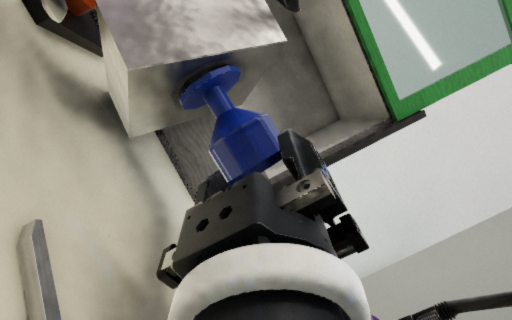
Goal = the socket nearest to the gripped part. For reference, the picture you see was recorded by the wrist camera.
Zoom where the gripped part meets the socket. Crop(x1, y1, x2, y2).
crop(90, 0, 300, 210)
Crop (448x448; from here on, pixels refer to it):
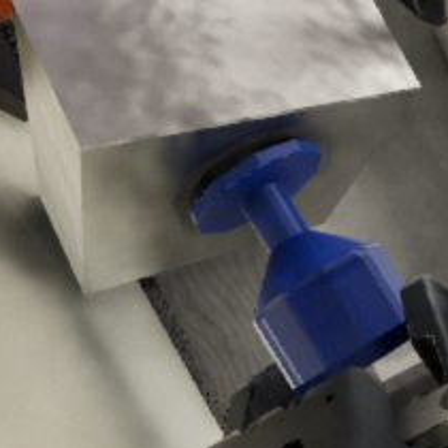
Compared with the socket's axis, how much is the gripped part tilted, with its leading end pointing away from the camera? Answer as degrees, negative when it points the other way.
-6
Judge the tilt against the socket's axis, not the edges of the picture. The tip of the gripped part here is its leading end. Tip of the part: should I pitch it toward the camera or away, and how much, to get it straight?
Away, 6°
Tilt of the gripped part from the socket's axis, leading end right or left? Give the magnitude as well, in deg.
Left, 5 degrees
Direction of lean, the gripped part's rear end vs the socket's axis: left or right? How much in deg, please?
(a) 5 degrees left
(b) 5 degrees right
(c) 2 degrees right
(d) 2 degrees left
b
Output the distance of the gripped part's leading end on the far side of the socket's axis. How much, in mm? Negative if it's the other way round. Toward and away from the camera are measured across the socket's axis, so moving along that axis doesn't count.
-8.7
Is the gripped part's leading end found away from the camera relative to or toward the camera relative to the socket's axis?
Toward
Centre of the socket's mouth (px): (254, 181)
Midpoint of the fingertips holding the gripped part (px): (349, 324)
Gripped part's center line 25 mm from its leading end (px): (297, 254)
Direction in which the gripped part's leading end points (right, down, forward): [-0.52, -0.85, 0.00]
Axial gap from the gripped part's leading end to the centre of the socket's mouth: 4.6 mm
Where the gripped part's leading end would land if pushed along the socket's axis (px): (247, 171)
